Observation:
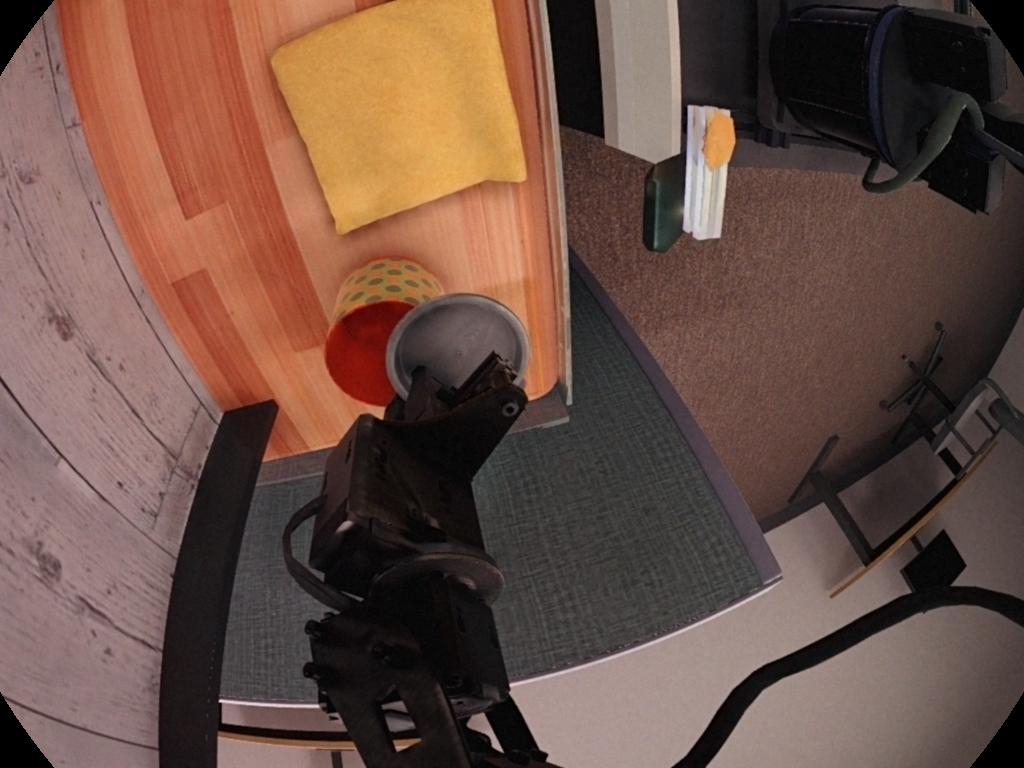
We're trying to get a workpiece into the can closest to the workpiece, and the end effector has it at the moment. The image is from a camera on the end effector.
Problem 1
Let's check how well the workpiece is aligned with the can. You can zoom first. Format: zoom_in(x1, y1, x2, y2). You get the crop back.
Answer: zoom_in(300, 70, 760, 530)
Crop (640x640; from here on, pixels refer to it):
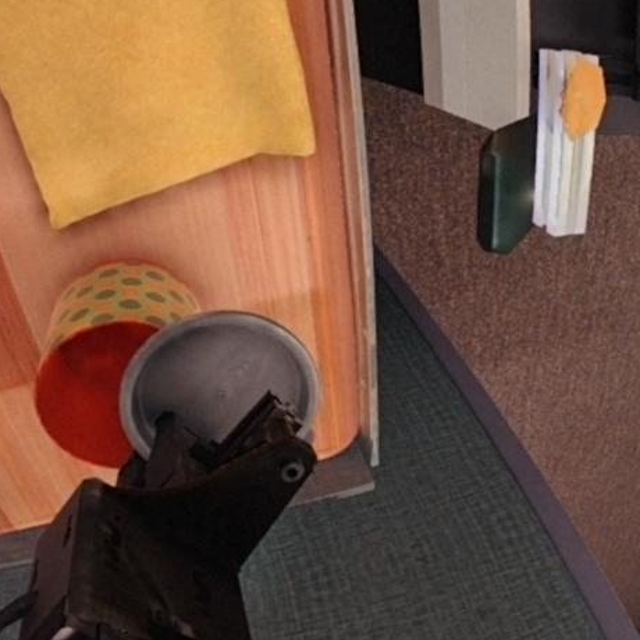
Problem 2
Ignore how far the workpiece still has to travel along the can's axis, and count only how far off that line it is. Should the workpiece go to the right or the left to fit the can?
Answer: It should go to the left.
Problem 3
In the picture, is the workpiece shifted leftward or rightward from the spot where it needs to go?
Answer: It's shifted rightward.
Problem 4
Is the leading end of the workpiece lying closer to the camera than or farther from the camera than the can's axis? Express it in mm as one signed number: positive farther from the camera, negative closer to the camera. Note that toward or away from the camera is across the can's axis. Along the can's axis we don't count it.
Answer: -4
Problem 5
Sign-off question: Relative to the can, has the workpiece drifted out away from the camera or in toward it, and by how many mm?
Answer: In toward the camera, 4 mm
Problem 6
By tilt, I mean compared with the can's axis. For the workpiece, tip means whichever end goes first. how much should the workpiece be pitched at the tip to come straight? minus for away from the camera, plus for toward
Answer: +4.0°
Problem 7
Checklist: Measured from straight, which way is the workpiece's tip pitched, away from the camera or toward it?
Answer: The tip is pitched 4.0° away from the camera.
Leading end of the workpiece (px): (219, 395)
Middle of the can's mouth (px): (124, 402)
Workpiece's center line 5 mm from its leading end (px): (220, 403)
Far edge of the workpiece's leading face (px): (221, 460)
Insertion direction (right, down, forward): [-0.22, -0.64, 0.74]
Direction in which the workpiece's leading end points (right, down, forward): [-0.21, -0.59, 0.78]
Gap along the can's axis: 6 mm
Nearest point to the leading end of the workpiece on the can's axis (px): (124, 413)
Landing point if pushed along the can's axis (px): (217, 384)
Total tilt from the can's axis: 4.0°
